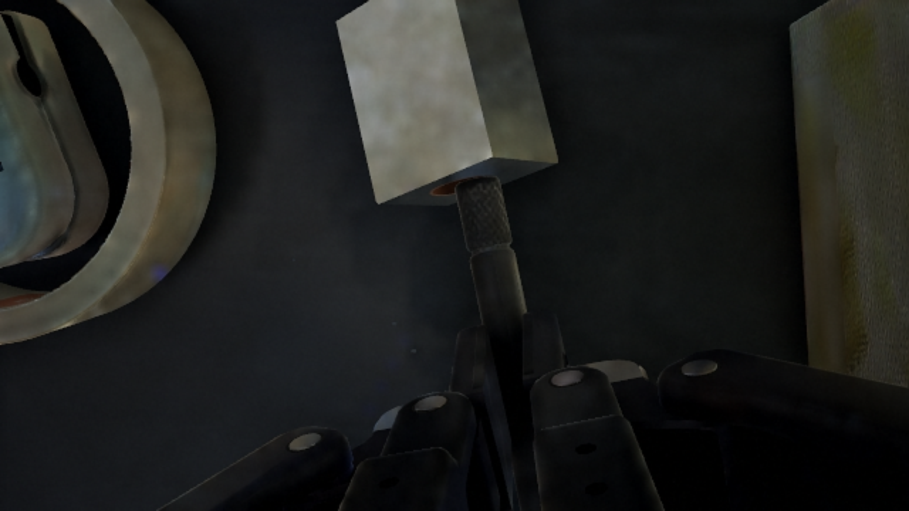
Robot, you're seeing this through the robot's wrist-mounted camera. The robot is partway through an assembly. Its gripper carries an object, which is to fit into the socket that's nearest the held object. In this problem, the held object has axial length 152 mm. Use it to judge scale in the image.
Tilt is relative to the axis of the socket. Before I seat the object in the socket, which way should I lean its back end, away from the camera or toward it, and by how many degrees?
Toward the camera, by 3.5 degrees.

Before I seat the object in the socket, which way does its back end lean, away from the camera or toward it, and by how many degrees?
Away from the camera, by 3.5 degrees.

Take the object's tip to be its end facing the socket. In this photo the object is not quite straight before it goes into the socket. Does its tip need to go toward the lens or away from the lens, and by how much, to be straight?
Away from the lens, 3.5°

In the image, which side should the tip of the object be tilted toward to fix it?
Left

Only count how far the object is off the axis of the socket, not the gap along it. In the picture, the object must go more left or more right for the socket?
More left

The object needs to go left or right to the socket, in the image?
Left

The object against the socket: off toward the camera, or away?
toward the camera

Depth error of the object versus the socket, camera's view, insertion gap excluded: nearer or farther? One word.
nearer

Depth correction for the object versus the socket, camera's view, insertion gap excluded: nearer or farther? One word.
farther
